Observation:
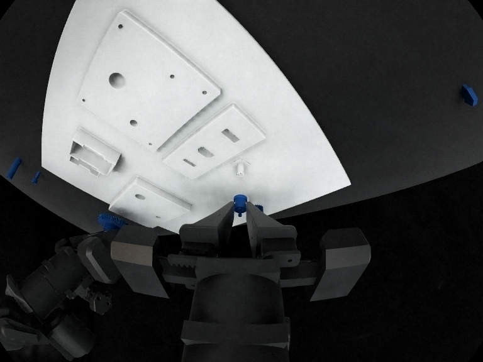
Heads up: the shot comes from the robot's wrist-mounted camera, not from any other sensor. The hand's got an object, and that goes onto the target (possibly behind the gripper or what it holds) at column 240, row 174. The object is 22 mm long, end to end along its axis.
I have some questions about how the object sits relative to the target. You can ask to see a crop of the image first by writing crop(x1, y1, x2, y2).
crop(200, 130, 300, 230)
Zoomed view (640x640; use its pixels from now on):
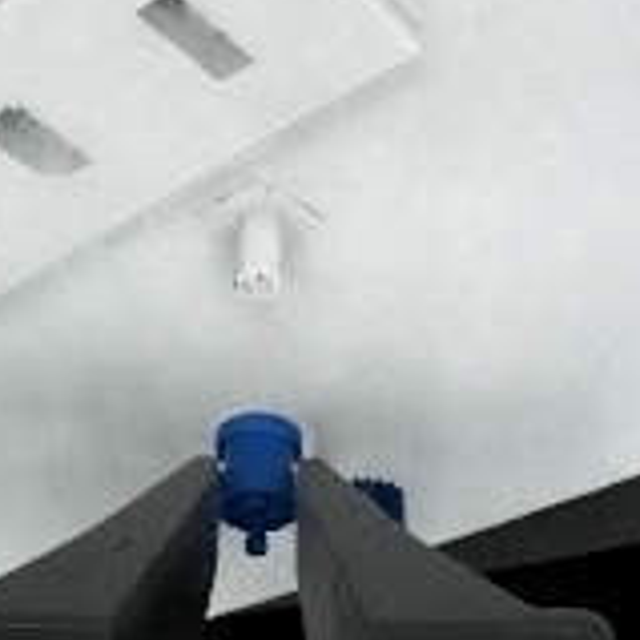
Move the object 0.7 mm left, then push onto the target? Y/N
No. Swing the object's tail end 3° farther from the camera, pivoting on its leading end. Then make that move, and slide it straight on.
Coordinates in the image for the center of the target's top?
[258, 286]
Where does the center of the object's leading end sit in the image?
[259, 435]
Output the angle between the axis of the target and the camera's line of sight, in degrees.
53
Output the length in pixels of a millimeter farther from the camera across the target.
3.4
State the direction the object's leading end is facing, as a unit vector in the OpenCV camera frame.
[0.02, -0.78, 0.62]
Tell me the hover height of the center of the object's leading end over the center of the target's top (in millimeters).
30.9
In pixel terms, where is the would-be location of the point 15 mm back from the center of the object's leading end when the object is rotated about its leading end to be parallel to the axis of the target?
[257, 516]
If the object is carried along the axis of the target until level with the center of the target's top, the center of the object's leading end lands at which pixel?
[262, 286]
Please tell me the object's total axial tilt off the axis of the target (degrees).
3
